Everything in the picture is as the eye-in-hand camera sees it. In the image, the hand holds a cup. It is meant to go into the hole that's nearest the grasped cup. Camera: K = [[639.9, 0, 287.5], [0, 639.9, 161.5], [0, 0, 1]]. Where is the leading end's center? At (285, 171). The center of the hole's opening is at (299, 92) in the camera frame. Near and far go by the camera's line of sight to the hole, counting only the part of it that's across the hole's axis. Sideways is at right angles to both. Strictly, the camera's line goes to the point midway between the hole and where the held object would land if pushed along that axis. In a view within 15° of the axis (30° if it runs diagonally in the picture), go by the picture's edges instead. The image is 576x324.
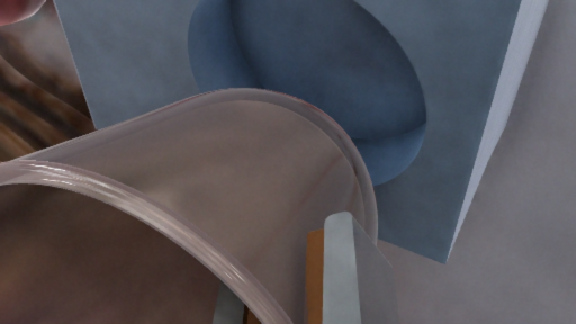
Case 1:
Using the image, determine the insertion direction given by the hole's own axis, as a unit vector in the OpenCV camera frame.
[0.46, -0.66, 0.60]
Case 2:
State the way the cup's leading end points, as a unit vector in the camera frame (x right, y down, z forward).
[0.41, -0.48, 0.77]
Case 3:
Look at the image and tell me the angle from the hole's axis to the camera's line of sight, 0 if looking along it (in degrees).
48 deg
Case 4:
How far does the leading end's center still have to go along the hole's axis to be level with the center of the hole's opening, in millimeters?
7.2 mm
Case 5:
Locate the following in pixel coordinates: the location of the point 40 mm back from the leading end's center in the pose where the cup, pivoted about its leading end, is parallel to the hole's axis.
(187, 313)
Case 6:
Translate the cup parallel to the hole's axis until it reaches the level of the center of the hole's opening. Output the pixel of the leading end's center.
(299, 151)
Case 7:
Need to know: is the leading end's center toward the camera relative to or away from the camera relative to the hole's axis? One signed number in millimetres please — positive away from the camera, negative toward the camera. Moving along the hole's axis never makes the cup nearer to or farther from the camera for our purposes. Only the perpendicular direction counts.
16.0
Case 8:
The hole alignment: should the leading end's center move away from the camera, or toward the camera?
toward
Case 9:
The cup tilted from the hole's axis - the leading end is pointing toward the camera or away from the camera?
away
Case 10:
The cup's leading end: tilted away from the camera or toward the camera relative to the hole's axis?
away
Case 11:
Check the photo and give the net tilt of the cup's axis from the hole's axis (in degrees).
14 deg
